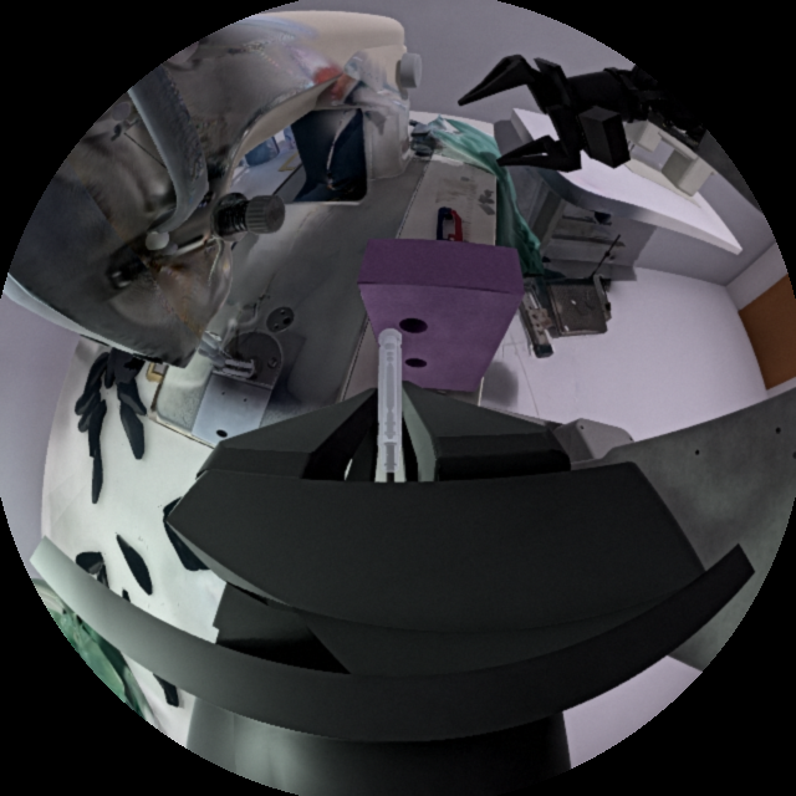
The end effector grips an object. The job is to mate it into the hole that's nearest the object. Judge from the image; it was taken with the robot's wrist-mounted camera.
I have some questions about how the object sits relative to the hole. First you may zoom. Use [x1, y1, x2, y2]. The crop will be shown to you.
[310, 270, 440, 400]
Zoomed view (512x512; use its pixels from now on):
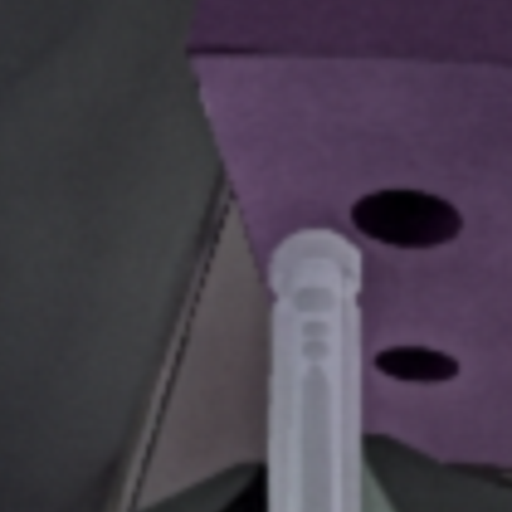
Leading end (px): (316, 246)
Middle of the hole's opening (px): (406, 219)
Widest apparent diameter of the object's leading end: 84 px
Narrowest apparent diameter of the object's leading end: 43 px
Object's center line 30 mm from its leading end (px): (315, 500)
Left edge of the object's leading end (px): (274, 245)
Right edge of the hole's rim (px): (462, 227)
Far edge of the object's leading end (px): (315, 266)
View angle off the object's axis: 59°
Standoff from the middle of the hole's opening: 2 mm
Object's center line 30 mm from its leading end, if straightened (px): (280, 500)
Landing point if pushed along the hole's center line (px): (318, 233)
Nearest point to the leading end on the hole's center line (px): (405, 233)
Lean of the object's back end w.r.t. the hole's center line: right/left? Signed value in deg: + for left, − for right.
-7
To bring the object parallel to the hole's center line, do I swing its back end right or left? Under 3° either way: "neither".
Left
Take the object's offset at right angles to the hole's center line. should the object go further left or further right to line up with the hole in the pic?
further right
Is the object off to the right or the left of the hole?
It's off to the left.
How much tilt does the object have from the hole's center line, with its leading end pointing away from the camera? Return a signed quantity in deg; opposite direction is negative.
+1
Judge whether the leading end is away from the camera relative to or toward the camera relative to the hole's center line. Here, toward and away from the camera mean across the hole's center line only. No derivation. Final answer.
Away
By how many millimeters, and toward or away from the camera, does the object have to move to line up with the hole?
5 mm toward the camera.
